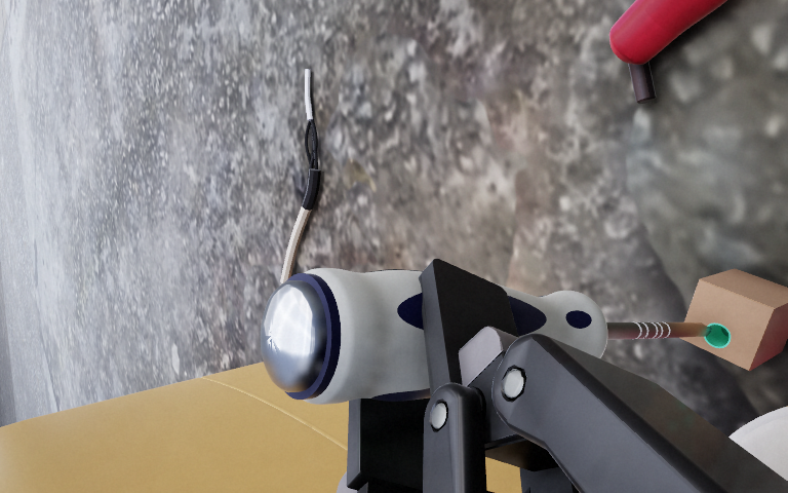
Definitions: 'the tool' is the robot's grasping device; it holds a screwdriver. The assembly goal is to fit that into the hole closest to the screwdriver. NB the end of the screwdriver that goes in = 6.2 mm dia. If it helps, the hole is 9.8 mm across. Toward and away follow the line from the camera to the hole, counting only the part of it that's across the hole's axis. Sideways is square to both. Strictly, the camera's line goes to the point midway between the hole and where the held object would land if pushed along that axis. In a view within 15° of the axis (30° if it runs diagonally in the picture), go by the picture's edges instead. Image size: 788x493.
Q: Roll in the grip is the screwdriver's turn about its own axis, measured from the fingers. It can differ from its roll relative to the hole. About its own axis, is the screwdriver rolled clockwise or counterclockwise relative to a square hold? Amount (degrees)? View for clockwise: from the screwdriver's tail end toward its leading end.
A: 28.9° counterclockwise
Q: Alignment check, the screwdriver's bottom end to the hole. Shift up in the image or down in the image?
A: down
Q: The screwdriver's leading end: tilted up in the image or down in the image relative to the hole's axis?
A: down
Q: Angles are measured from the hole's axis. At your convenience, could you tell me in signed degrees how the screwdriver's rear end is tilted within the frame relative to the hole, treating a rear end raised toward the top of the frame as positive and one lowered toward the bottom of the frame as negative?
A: +9.1°
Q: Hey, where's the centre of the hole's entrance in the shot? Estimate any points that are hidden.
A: (717, 335)
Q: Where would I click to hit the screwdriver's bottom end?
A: (710, 329)
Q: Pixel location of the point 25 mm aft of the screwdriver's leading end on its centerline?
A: (684, 329)
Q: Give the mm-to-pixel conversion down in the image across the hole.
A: 2.4
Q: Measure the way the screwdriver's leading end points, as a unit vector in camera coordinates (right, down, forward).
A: [0.78, 0.08, 0.62]
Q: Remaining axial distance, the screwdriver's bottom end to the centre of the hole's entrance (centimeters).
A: 0.1 cm
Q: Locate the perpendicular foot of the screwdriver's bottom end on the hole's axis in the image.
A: (716, 335)
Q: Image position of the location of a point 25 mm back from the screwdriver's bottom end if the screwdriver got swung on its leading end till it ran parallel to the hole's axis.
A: (685, 340)
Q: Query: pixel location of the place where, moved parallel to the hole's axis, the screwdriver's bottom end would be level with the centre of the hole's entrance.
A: (711, 329)
